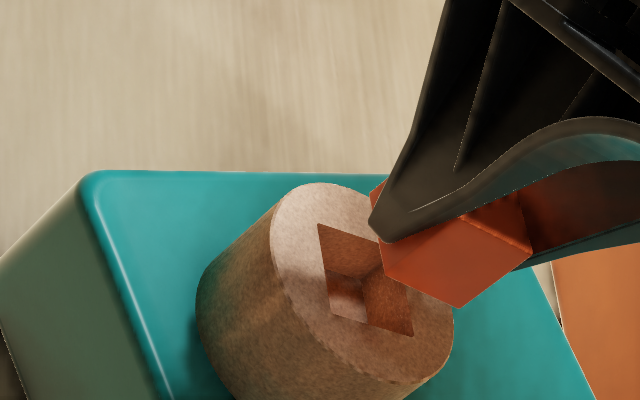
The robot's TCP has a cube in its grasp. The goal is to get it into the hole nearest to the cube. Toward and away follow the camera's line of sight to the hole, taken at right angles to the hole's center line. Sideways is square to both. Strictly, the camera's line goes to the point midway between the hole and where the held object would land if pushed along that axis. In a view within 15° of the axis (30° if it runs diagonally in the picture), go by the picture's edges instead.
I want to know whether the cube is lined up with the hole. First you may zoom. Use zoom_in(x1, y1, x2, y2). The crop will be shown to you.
zoom_in(300, 150, 540, 390)
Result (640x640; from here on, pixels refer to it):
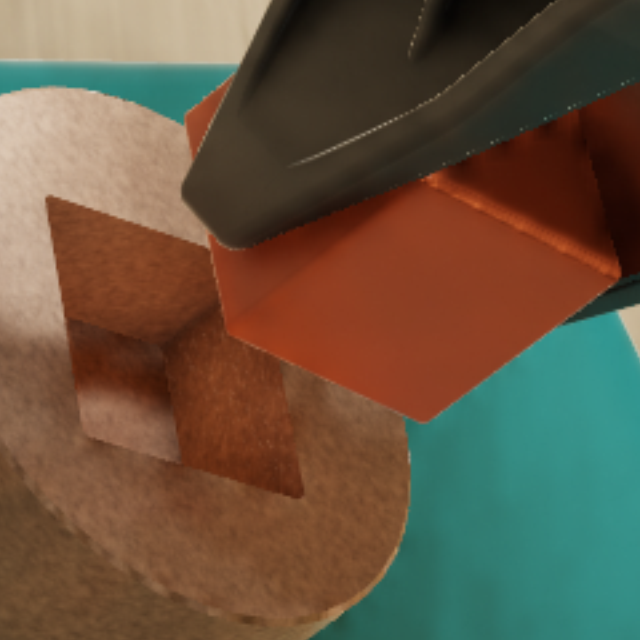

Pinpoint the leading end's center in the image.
[301, 271]

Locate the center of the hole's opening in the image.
[174, 347]

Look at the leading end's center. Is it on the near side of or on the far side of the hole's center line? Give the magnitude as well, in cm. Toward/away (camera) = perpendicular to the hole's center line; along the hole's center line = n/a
Far side, 0.48 cm

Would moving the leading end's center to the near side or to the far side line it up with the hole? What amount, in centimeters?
Near side, 0.48 cm

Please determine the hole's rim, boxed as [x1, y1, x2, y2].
[43, 193, 306, 501]

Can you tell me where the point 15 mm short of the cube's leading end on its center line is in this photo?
[400, 194]

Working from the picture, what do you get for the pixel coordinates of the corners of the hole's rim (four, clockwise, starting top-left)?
[43, 193], [260, 265], [306, 501], [83, 435]

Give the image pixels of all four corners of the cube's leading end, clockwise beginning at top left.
[177, 114], [373, 210], [424, 430], [223, 337]

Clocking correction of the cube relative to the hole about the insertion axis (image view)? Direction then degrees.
CCW 3 deg

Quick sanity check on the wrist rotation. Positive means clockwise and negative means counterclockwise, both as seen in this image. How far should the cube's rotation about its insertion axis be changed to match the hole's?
-3°

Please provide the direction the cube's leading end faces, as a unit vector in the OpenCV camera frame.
[-0.66, 0.55, 0.51]

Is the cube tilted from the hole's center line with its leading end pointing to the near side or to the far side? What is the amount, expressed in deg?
Near side, 6 deg

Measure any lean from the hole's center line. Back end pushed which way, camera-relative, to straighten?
Toward the camera.

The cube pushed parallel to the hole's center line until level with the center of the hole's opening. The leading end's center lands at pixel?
[209, 346]
